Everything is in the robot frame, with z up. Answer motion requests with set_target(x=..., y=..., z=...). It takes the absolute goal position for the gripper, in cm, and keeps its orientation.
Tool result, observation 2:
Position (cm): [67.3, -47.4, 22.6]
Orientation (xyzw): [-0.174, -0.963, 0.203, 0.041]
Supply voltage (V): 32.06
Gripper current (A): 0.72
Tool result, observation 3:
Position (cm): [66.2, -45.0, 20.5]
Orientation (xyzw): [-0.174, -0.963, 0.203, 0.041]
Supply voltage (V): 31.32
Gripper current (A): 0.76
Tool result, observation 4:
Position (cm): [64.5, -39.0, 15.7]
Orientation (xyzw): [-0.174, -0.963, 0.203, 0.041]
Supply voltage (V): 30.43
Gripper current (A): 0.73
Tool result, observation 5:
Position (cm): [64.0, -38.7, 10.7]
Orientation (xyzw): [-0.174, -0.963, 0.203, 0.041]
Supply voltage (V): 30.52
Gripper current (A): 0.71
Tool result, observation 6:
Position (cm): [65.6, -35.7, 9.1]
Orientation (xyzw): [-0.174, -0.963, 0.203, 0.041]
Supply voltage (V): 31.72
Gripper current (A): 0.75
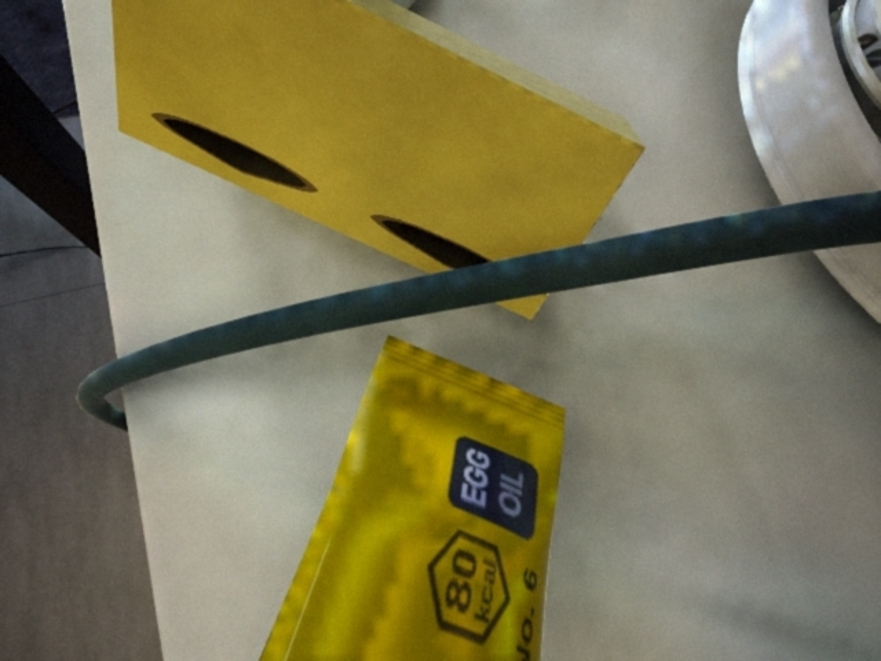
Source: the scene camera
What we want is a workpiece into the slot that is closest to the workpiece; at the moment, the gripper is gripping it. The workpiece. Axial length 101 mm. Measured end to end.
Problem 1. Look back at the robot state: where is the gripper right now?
[65.6, -35.7, 9.1]
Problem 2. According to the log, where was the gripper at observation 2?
[67.3, -47.4, 22.6]
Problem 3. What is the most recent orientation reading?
[-0.174, -0.963, 0.203, 0.041]
